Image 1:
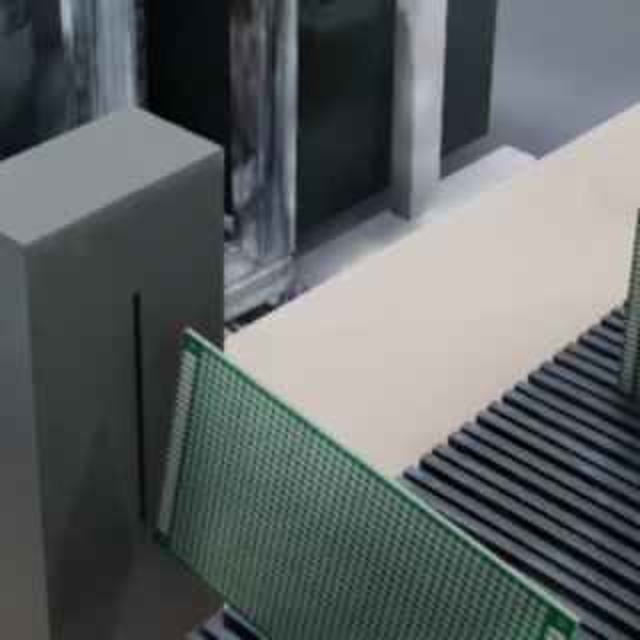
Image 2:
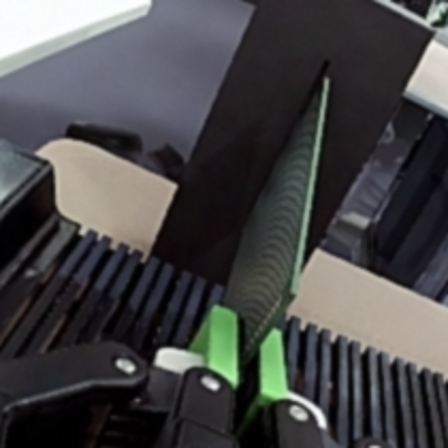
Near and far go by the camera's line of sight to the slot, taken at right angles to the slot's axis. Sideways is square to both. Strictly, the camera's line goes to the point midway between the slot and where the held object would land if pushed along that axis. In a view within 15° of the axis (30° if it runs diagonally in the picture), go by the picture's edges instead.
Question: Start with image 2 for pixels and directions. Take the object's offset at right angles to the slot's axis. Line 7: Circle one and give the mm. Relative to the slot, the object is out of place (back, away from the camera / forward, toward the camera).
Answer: Back, away from the camera, 1.9 mm
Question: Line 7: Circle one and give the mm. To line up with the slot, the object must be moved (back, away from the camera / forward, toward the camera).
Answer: Forward, toward the camera, 1.9 mm
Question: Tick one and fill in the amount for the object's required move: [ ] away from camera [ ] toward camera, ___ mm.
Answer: Toward camera, 1.9 mm
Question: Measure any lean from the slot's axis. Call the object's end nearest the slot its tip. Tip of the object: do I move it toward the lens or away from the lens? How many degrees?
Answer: Away from the lens, 10°
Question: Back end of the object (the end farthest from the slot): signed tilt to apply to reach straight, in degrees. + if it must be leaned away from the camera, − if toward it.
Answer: -10°
